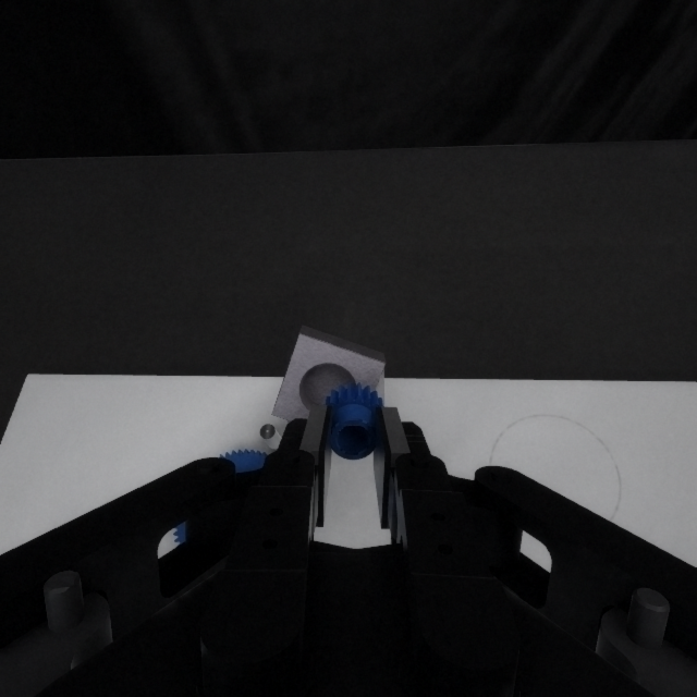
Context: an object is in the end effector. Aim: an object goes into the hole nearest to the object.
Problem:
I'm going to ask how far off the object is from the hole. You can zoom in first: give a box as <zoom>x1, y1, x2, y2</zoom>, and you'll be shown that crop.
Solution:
<zoom>230, 300, 430, 500</zoom>
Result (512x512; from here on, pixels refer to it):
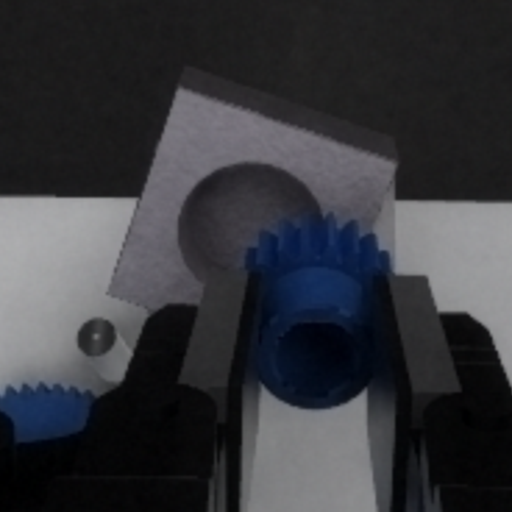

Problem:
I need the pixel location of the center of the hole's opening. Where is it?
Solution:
[251, 233]

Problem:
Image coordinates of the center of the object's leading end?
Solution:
[316, 282]

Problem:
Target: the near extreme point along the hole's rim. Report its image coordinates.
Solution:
[254, 161]

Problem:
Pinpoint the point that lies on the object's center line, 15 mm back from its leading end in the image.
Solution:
[316, 337]

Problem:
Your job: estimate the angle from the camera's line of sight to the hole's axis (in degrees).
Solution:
20

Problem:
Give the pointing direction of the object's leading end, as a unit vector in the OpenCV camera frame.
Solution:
[0.01, -0.35, 0.94]

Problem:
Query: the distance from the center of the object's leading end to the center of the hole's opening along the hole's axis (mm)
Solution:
21.7

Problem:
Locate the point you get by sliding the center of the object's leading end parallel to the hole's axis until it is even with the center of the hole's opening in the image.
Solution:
[315, 231]

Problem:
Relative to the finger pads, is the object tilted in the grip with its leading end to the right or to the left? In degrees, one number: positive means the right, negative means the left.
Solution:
0

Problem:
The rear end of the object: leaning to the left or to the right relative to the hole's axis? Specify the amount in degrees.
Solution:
0°

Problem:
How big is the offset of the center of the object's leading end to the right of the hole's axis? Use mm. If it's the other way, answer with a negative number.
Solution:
+10.1

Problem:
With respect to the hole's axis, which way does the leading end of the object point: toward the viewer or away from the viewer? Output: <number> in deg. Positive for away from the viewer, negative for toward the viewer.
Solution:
-6
